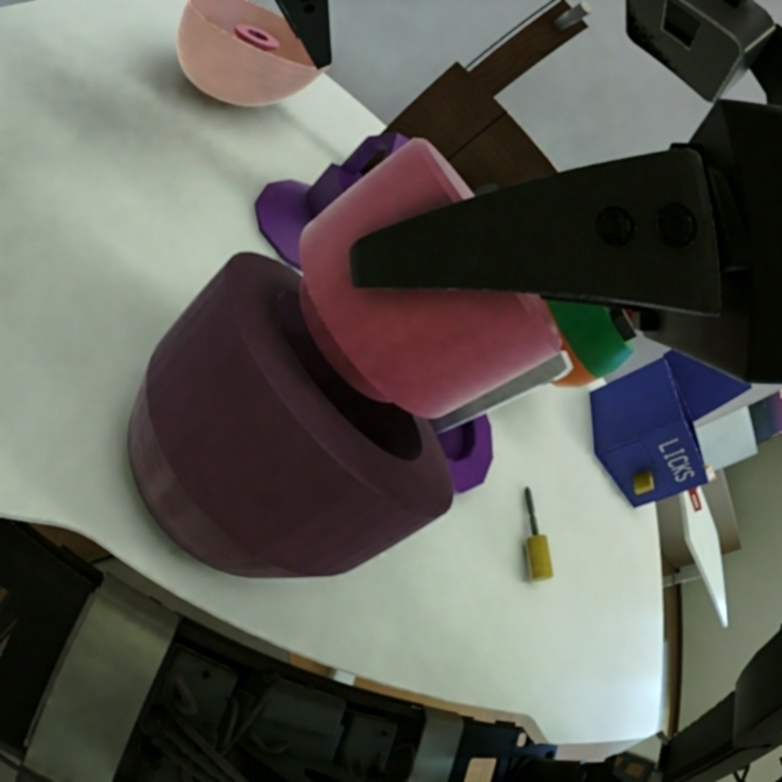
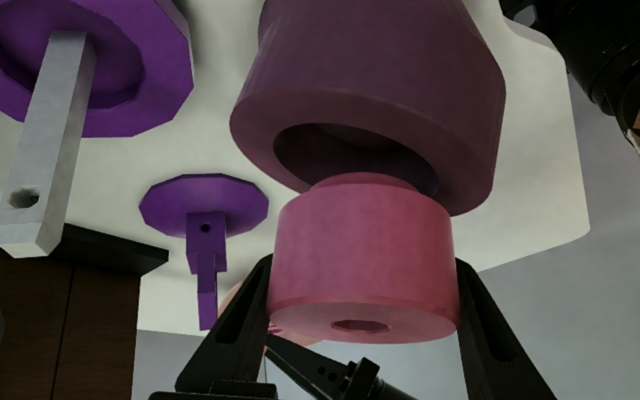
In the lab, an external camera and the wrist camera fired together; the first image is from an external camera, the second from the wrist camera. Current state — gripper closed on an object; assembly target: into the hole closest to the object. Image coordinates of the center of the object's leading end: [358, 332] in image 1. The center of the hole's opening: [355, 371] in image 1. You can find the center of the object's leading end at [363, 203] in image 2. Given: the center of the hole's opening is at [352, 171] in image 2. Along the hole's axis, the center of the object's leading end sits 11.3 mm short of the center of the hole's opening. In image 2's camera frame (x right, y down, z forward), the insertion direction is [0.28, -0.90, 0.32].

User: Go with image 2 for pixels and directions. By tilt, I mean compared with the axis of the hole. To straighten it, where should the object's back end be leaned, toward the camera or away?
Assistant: It should be leaned away from the camera.

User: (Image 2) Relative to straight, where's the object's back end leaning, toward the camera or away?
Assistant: It's leaning toward the camera.

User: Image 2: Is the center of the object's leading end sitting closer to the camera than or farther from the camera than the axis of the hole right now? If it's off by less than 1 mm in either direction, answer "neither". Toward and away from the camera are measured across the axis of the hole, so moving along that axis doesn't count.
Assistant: Farther

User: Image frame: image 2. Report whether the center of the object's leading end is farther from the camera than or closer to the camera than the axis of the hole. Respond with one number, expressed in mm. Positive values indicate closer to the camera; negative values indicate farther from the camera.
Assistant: -7

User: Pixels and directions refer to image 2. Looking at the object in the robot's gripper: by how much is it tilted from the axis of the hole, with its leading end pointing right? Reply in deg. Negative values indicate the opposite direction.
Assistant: -12

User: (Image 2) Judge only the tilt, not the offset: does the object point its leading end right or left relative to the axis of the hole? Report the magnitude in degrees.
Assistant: Left, 12 degrees
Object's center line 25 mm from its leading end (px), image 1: [416, 291]
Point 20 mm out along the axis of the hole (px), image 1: [397, 336]
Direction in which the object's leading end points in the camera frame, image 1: [-0.77, 0.45, 0.46]
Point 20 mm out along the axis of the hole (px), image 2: [341, 210]
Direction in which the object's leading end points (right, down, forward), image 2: [0.07, -0.87, 0.49]
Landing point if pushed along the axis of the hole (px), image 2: [369, 181]
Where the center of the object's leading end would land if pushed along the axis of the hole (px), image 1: [333, 352]

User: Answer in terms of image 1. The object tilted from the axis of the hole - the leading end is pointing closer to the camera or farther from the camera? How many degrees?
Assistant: Farther, 15 degrees
